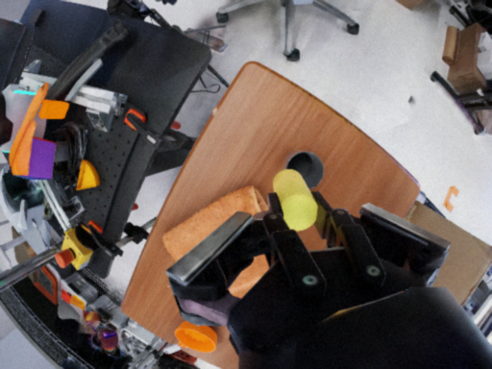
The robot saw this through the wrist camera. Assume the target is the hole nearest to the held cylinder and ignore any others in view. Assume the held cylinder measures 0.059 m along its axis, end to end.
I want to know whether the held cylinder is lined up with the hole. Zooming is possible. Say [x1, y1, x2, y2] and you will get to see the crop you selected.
[220, 120, 350, 250]
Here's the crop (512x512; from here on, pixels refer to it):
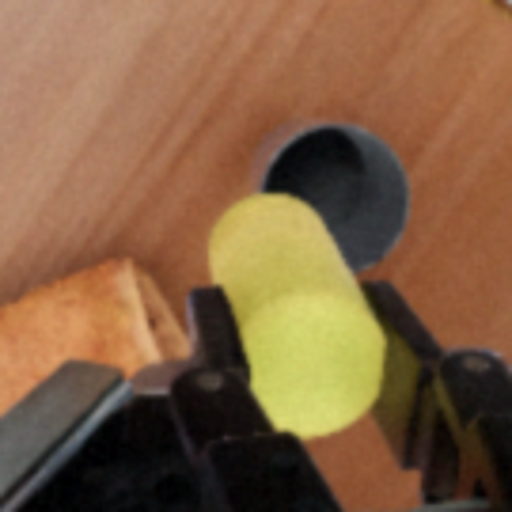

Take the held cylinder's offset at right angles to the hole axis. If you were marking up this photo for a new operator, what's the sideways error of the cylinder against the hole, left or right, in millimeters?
Left, 21.4 mm

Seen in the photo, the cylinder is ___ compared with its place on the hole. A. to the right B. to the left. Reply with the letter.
B

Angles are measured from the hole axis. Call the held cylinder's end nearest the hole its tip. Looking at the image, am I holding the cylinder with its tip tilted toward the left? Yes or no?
Yes

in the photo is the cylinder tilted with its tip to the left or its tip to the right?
left

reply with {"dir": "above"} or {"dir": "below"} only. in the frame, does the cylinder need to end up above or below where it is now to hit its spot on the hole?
{"dir": "above"}

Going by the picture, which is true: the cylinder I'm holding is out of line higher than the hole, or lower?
lower

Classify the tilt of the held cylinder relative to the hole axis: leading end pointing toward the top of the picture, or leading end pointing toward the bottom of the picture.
up

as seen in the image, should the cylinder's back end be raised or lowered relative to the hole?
it should be raised.
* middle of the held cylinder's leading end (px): (268, 250)
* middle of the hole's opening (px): (335, 201)
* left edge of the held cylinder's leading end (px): (208, 250)
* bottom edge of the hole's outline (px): (332, 273)
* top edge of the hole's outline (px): (337, 127)
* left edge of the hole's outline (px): (262, 199)
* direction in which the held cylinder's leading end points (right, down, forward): [0.05, -0.37, 0.93]

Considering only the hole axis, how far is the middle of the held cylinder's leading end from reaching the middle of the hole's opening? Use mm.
Hard to tell when looking along the axis: about 19 to 45 mm. A look from the side would help.
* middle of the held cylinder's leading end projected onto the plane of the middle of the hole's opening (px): (259, 227)
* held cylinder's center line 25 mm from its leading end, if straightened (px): (277, 272)
